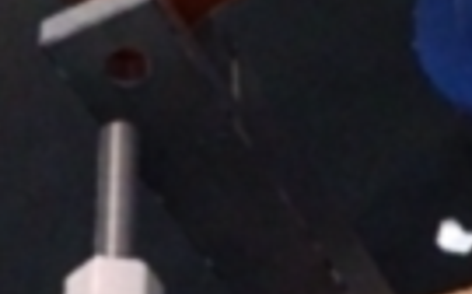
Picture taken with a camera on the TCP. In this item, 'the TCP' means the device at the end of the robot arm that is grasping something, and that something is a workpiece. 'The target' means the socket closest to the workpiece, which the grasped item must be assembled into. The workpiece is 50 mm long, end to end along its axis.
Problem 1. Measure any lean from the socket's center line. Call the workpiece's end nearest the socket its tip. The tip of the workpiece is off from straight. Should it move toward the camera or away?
away

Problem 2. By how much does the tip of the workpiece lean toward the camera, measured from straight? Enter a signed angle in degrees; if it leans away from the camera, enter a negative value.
7°

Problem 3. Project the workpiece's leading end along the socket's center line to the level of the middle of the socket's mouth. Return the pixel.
(121, 92)

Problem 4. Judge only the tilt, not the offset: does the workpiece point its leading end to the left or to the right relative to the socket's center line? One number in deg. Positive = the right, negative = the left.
0

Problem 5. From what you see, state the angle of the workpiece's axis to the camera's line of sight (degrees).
50

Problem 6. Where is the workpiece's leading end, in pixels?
(119, 130)

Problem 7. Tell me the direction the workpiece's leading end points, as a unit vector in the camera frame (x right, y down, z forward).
[-0.01, -0.88, 0.48]

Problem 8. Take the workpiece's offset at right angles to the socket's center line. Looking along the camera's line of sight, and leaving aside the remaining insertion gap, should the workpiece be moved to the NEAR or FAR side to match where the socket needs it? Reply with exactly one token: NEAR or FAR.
NEAR

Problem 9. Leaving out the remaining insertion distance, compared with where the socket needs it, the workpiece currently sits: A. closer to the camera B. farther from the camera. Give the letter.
B

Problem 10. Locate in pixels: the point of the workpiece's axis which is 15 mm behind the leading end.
(117, 208)
